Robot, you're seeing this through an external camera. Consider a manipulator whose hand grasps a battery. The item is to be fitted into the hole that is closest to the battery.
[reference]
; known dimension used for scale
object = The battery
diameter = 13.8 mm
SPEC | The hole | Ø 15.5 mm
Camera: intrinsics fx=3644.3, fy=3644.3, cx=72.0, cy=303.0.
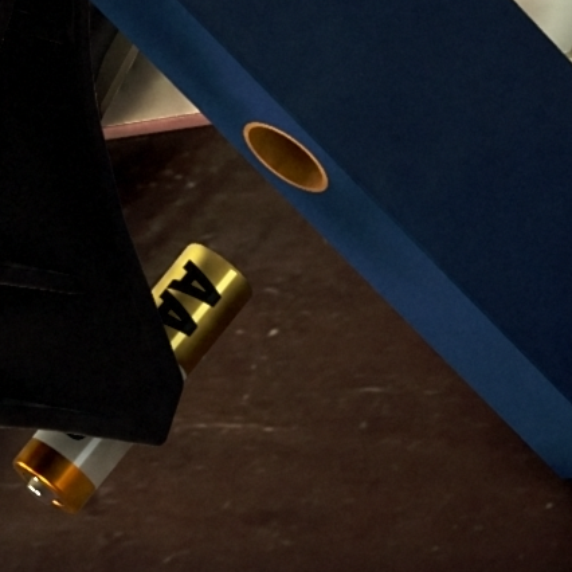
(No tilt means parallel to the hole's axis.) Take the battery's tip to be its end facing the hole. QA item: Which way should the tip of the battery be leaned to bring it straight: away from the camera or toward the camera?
The tip should be leaned 7° away from the camera.

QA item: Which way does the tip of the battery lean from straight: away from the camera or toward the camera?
The tip leans 7° toward the camera.

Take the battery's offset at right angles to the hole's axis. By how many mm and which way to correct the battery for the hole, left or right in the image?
3.0 mm left

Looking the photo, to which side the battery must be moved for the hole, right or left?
Left

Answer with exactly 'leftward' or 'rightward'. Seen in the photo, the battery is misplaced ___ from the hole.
rightward

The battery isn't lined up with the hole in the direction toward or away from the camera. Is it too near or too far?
Too near

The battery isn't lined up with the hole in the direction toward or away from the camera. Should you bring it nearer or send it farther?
Farther

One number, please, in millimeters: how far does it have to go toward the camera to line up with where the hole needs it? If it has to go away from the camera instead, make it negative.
-1.3 mm
